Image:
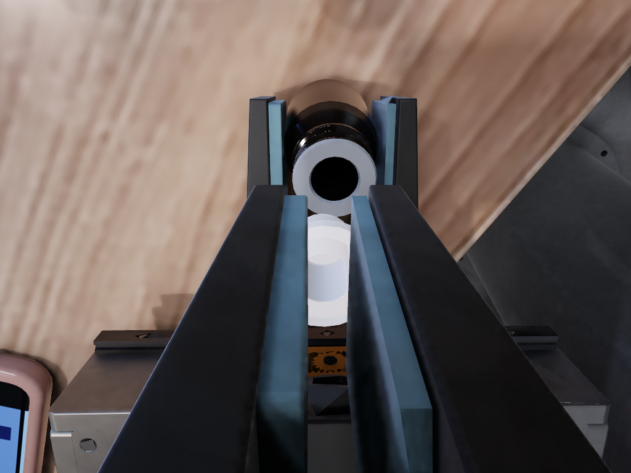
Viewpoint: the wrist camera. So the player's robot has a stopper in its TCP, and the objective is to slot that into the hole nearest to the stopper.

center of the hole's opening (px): (334, 180)
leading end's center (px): (322, 240)
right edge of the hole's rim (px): (359, 178)
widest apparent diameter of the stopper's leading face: 60 px
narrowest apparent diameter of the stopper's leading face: 54 px
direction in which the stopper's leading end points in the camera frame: [-0.01, -0.44, 0.90]
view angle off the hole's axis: 24.1 degrees
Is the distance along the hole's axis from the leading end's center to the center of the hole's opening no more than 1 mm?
no
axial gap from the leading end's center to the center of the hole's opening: 30.6 mm
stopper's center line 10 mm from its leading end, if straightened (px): (324, 275)
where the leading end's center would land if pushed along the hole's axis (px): (317, 169)
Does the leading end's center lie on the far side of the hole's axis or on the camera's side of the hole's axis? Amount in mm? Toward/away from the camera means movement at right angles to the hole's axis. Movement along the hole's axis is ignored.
camera's side, 3.1 mm
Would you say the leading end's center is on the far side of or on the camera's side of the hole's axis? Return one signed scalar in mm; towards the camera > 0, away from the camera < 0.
3.1
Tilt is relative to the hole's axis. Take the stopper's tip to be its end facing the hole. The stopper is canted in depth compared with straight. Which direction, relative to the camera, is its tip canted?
Away from the camera
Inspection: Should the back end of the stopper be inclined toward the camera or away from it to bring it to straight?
The back end should be inclined 4.2° away from the camera.
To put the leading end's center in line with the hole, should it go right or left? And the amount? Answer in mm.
right, 3.6 mm
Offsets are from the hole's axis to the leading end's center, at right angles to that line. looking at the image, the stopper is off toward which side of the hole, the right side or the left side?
the left side
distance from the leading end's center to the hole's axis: 4.7 mm
